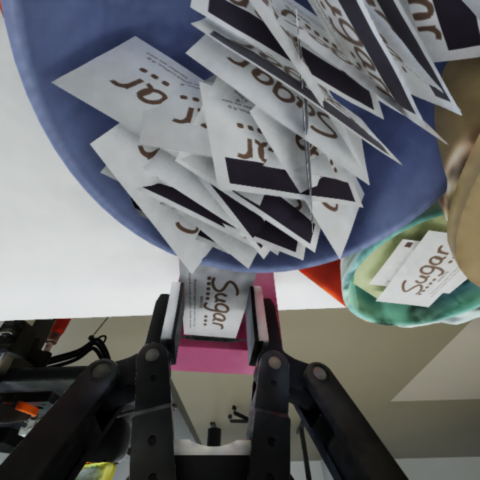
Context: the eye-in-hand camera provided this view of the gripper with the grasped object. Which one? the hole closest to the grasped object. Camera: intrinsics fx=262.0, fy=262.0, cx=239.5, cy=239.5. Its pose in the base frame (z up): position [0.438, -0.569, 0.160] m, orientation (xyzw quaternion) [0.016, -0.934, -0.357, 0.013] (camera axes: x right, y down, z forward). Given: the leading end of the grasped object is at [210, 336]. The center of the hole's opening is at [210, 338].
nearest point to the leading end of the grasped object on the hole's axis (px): [210, 336]
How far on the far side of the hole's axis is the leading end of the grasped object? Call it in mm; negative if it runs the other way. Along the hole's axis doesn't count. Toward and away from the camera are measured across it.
+0.3
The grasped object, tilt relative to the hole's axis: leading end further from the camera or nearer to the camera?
nearer
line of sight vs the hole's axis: 27 degrees
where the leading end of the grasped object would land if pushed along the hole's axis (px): [209, 338]
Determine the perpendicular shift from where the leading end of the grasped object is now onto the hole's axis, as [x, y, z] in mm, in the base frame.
[-0.5, 0.0, 0.3]
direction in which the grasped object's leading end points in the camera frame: [-0.15, 0.83, 0.54]
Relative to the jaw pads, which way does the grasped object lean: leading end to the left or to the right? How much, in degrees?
left, 2 degrees
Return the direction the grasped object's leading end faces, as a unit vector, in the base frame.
[0.11, 0.98, 0.15]
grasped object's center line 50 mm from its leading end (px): [217, 278]
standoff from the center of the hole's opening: 2.4 mm
